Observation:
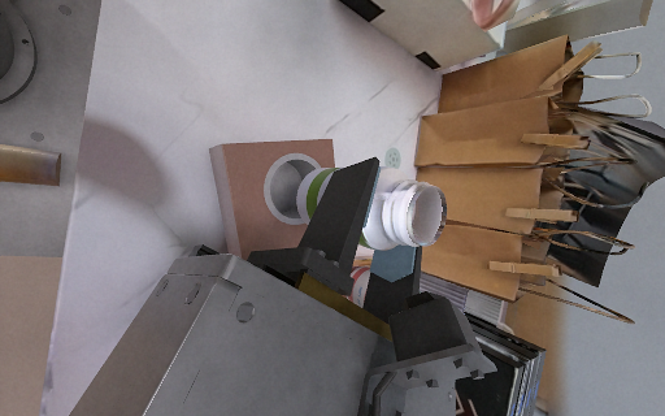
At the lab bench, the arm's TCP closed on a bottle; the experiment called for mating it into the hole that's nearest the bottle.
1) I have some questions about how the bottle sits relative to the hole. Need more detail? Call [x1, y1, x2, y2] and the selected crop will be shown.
[230, 100, 460, 330]
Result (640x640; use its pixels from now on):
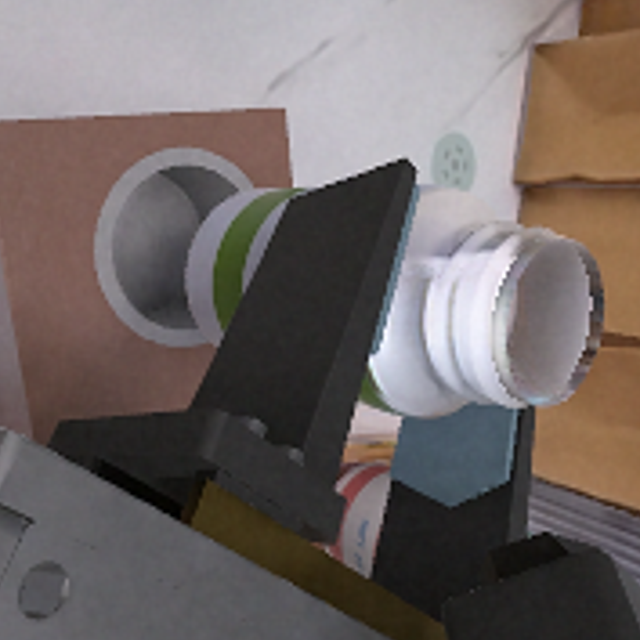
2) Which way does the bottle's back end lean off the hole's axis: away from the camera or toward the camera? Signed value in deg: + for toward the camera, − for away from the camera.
1
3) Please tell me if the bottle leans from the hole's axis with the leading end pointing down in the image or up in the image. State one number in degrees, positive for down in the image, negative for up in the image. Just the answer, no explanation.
0
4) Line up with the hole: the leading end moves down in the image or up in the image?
up
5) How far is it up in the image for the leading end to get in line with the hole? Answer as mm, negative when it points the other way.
5
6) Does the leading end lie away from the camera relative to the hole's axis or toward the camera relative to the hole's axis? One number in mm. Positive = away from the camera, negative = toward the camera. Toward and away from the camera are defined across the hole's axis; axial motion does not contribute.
8
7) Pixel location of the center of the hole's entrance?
(190, 248)
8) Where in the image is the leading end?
(256, 274)
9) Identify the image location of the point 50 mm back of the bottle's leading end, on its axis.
(376, 293)
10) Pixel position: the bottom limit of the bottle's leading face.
(245, 355)
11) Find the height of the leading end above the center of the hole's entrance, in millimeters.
25 mm
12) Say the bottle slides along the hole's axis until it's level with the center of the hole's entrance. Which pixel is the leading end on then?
(211, 267)
